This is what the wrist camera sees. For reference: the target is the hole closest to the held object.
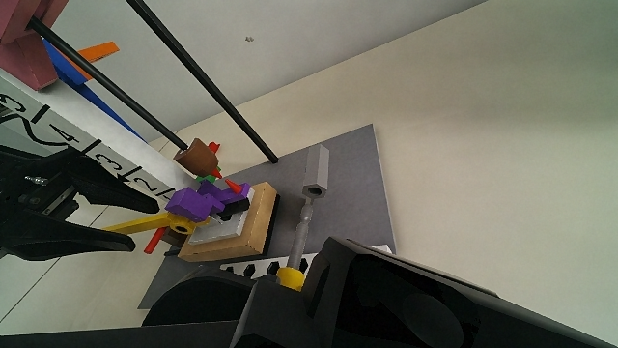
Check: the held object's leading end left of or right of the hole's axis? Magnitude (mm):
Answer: left, 3 mm
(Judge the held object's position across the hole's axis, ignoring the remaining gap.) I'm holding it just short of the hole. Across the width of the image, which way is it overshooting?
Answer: To the left.
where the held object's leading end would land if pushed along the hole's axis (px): (309, 193)
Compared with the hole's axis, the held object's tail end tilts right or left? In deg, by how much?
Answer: left, 6°
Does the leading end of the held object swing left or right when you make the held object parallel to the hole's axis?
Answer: left
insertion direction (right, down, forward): [0.10, -0.74, 0.66]
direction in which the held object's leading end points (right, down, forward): [0.20, -0.68, 0.70]
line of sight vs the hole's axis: 53°
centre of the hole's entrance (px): (314, 191)
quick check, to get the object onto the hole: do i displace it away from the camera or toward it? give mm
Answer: toward the camera, 3 mm
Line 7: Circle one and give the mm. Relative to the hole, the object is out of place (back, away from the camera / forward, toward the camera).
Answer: Back, away from the camera, 3 mm
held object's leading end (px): (308, 205)
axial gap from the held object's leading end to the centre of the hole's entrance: 10 mm
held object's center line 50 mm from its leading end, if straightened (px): (298, 287)
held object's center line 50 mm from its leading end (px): (288, 283)
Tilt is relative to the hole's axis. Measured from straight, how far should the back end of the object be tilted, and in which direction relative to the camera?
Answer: 4°, away from the camera
